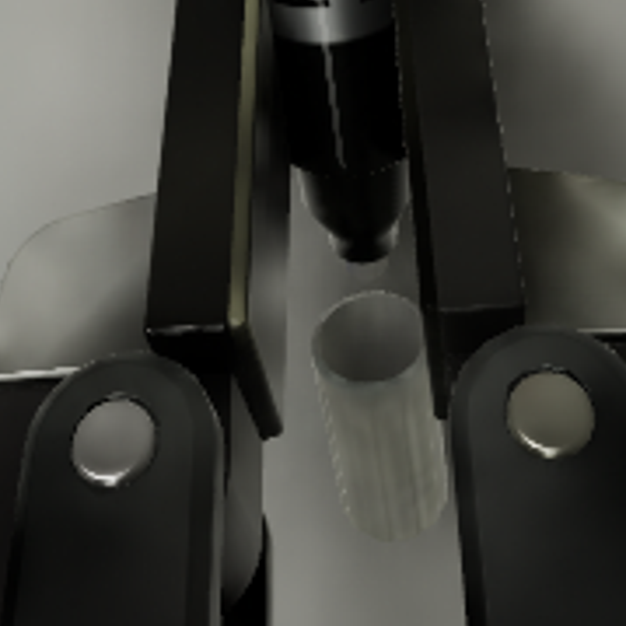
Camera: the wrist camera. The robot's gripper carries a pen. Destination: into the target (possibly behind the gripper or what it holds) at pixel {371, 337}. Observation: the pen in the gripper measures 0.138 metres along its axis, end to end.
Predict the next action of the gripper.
It's lined up and straight, so guide it straight in.
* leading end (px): (369,280)
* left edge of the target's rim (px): (317,346)
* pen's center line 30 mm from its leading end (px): (339,50)
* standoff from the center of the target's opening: 9 mm
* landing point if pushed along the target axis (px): (377,339)
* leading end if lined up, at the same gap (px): (362,279)
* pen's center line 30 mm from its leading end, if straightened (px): (335,50)
